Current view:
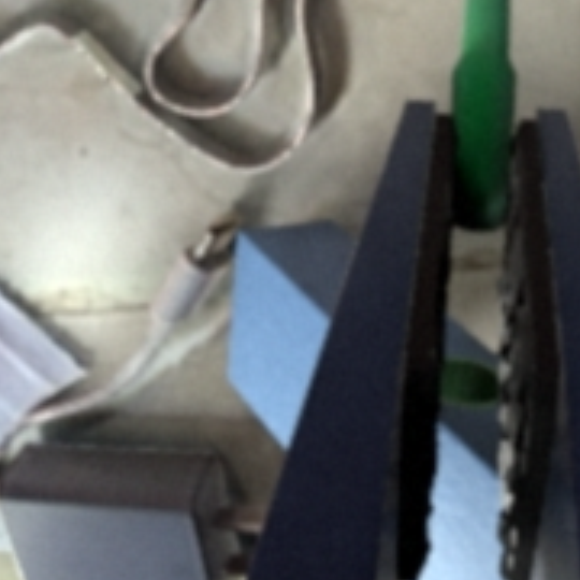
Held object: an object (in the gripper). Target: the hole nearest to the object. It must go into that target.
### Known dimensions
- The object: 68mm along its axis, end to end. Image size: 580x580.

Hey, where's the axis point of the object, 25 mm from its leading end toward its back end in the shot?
(487, 23)
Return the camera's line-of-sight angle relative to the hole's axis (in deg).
59°
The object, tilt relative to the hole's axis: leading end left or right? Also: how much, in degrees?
Right, 7°
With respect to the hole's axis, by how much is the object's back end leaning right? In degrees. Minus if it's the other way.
-7
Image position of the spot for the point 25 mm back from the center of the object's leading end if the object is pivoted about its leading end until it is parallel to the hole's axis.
(511, 27)
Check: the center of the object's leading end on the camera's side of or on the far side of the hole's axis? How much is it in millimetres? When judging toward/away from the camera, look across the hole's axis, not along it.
Camera's side, 6 mm
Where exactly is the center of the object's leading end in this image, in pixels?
(477, 224)
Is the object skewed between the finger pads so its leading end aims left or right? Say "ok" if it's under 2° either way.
ok
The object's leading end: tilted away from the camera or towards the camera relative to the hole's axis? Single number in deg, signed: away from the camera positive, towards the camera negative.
-1
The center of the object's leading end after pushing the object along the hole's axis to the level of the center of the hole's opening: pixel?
(445, 400)
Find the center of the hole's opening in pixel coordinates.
(464, 381)
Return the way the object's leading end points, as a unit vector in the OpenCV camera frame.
[-0.04, 0.95, 0.31]
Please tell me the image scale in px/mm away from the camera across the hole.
3.8
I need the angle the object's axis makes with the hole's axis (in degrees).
7°
